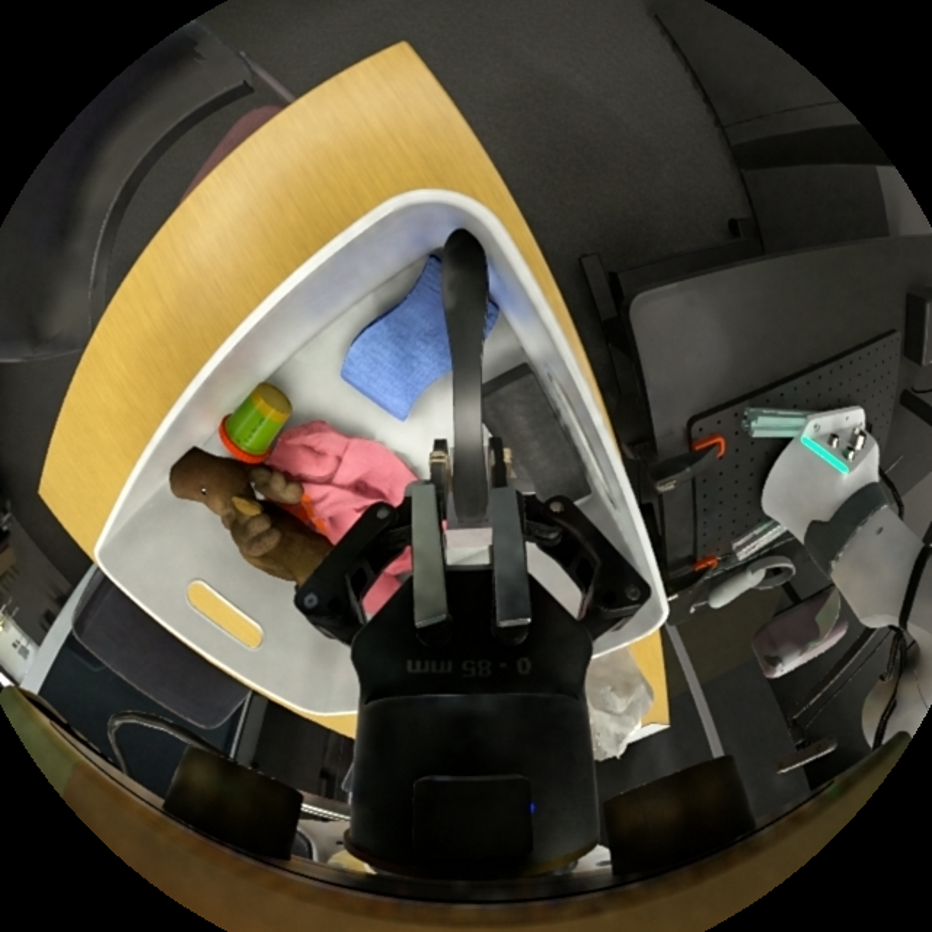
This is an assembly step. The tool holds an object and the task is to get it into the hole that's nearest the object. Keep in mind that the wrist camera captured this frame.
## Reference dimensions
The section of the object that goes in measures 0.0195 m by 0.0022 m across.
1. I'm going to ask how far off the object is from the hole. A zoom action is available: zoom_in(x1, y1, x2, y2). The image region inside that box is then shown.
zoom_in(390, 400, 540, 550)
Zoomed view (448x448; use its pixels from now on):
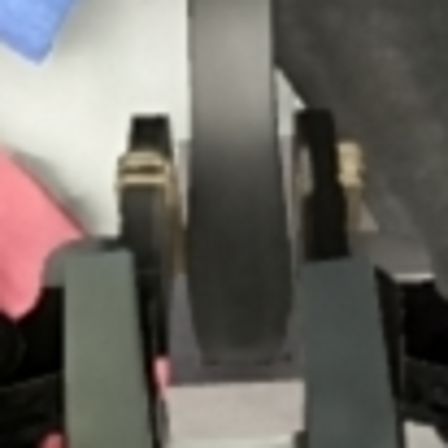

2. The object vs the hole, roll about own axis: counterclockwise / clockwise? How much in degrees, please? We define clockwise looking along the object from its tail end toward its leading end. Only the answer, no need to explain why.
clockwise, 1°

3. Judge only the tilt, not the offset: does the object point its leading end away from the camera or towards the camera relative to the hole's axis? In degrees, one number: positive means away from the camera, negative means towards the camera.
6

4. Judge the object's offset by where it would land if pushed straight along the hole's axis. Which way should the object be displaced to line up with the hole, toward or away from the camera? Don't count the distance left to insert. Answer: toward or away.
away

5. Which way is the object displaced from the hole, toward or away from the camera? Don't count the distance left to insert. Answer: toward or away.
toward

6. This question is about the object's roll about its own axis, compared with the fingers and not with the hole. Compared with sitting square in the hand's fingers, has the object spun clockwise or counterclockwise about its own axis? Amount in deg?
0°

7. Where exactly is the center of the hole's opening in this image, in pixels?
(243, 360)

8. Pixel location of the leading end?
(241, 362)

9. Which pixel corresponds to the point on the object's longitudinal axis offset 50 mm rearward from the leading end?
(237, 175)

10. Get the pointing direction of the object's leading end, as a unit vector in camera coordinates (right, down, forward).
[0.03, 0.78, 0.63]

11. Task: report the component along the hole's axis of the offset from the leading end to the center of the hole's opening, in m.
0.0022 m

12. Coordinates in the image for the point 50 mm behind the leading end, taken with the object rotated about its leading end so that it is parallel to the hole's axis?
(230, 158)

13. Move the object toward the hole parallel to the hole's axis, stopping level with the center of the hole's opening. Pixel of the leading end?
(241, 370)
